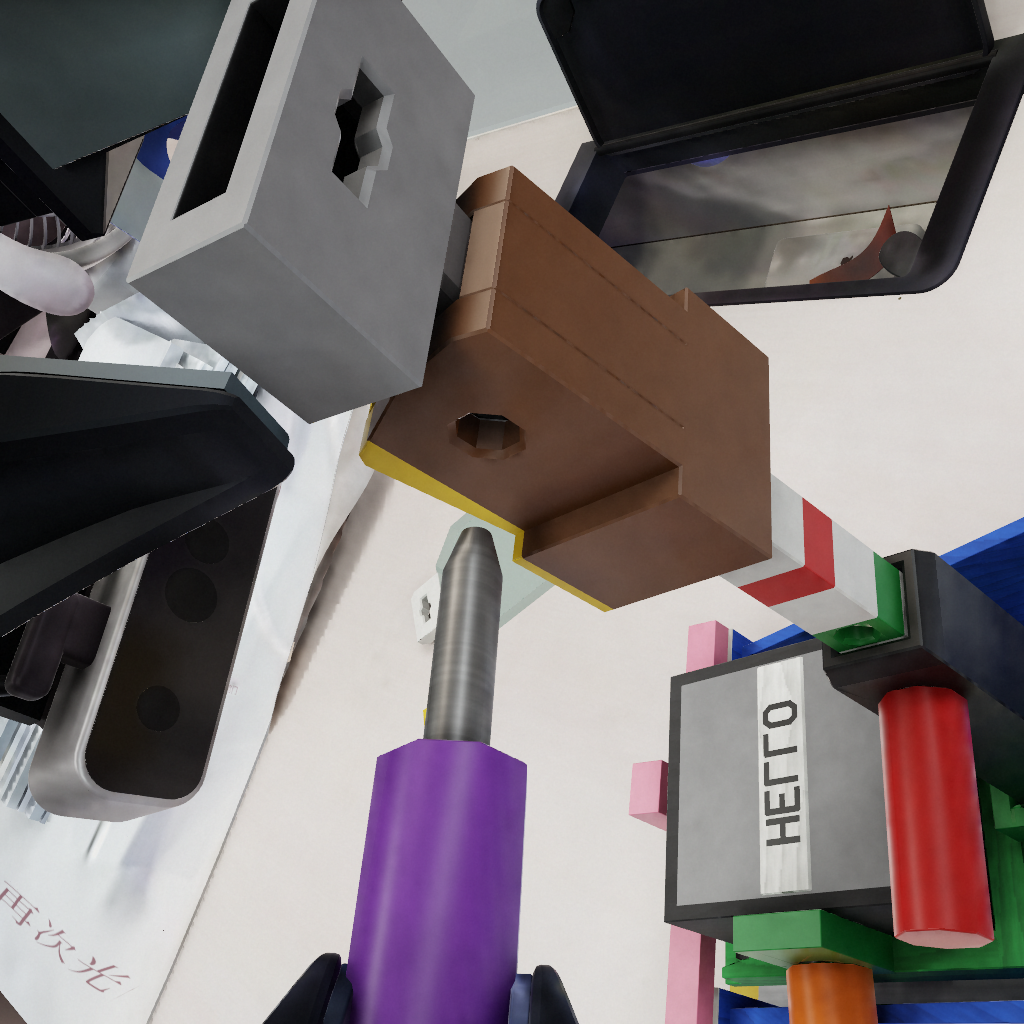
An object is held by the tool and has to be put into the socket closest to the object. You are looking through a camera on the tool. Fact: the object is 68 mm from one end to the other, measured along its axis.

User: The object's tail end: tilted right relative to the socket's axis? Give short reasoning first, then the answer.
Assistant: Leading end at [476, 534]
50 mm back along its center line: [433, 976]
If it were straight, that would be at [414, 987]
The difference has a component of 17.1 px right
At about 10.72 px/mm, that's 17.1 / 10.72 = 1.6 mm
Its tail end leans asin(1.6 / 50) = 2° that way, so its leading end points left
Final answer: Yes

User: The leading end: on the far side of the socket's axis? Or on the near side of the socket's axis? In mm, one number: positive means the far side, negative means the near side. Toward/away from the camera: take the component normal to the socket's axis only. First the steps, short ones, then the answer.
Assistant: Leading end at [476, 534], socket at [486, 436]
Gap along the axis ≈ 8.1 mm
Pushed straight in, it lands at [484, 476]
Its miss has a component of 40.5 px to the far side
Scale that way ≈ 4.59 px/mm
Offset = 40.5 / 4.59 = 8.8 mm
Final answer: +8.8

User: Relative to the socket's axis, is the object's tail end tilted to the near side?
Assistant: Yes
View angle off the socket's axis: 56°
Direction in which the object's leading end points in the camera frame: [0.06, -0.79, 0.60]
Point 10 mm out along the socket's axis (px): [476, 510]
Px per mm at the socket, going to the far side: 4.9
